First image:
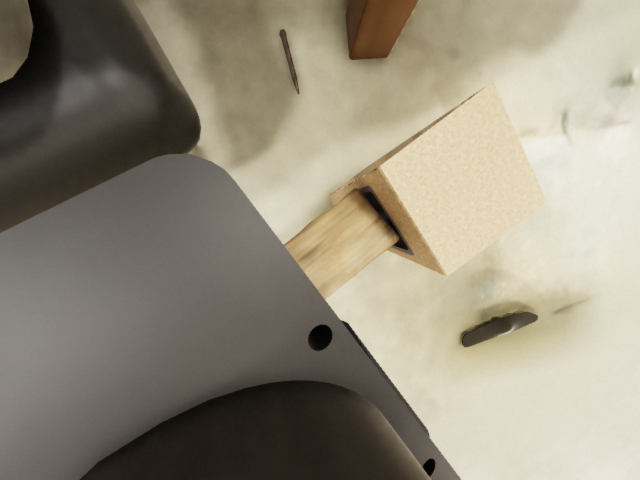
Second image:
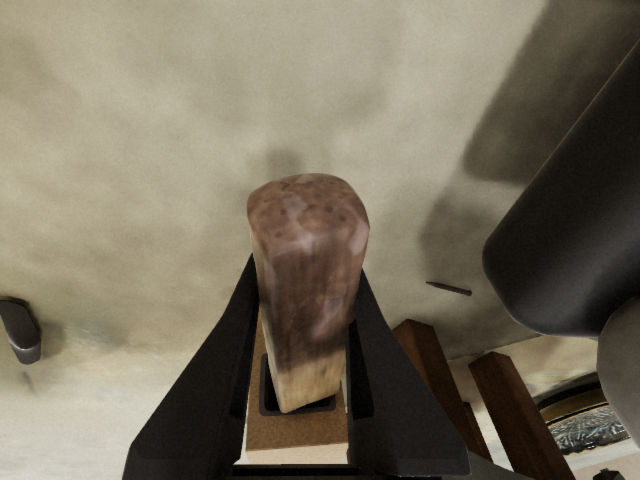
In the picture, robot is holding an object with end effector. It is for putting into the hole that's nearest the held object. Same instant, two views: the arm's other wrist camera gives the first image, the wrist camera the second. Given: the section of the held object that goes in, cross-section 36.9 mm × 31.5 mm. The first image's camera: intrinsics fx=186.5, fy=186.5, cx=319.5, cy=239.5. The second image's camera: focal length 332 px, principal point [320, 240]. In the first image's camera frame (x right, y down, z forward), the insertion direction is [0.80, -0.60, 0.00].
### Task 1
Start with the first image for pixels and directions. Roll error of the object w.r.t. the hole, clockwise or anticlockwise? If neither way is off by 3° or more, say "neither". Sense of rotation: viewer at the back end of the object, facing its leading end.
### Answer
anticlockwise
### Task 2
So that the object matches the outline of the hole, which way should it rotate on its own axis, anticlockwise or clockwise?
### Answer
clockwise
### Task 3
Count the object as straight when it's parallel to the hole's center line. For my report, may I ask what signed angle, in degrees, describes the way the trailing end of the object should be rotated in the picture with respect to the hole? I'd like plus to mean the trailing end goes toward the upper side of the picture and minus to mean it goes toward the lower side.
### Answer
+2°
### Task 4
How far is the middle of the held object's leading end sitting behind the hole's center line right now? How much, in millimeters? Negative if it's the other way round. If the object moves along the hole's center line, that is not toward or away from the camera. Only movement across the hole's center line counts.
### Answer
-1.3
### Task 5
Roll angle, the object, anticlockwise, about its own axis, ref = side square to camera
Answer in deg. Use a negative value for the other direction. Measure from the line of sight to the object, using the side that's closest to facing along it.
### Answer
0
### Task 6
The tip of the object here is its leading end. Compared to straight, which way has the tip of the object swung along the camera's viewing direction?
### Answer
Away from the camera
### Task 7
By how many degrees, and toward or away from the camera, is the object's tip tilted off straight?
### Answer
3 degrees, away from the camera.
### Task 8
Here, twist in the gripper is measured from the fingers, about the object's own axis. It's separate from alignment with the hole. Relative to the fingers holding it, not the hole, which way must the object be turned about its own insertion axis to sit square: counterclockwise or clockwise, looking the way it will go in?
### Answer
Clockwise
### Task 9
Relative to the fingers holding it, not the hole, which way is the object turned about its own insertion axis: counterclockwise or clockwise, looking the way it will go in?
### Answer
Counterclockwise
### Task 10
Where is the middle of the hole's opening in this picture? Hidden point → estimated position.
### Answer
[378, 220]
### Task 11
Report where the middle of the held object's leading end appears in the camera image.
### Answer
[372, 217]
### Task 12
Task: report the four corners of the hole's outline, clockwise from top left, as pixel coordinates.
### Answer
[352, 196], [371, 190], [410, 251], [383, 241]
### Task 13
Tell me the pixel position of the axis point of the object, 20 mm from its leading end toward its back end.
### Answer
[346, 238]
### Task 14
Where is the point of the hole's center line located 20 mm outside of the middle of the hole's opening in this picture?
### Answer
[351, 240]
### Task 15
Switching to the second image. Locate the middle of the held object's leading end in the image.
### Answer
[303, 378]
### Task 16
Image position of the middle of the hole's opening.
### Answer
[296, 380]
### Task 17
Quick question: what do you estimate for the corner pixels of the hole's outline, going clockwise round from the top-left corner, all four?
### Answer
[265, 356], [325, 353], [331, 406], [263, 411]
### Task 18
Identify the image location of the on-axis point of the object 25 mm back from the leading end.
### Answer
[303, 361]
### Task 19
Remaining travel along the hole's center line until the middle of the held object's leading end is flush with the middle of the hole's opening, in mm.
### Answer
2.2 mm
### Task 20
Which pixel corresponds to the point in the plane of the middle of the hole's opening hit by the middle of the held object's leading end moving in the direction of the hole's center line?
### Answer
[303, 380]
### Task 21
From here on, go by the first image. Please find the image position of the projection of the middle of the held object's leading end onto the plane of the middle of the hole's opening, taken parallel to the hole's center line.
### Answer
[374, 215]
